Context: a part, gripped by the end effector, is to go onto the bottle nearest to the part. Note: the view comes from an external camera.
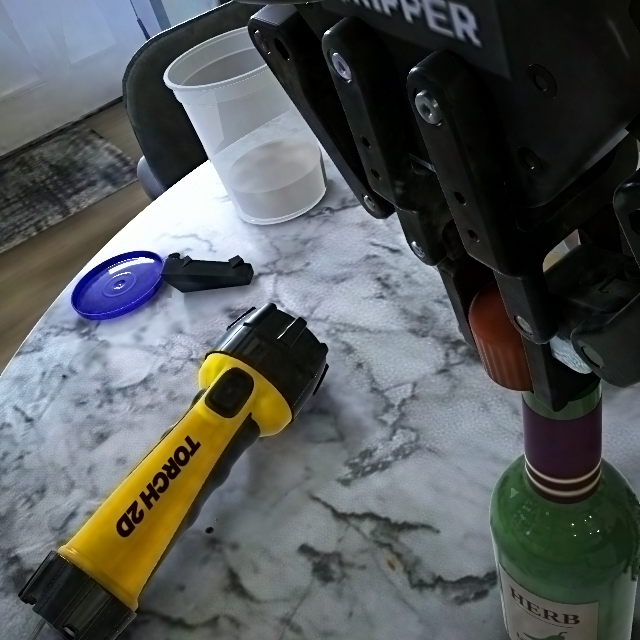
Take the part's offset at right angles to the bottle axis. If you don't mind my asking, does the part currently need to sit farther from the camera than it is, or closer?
closer
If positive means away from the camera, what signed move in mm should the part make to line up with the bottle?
-4.0 mm
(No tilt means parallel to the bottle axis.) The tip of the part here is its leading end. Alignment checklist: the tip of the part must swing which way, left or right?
left
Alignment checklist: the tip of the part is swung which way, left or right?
right
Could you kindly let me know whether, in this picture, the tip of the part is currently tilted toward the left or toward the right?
The tip is tilted toward the right.
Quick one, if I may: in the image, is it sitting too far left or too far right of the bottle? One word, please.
left
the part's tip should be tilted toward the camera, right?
yes
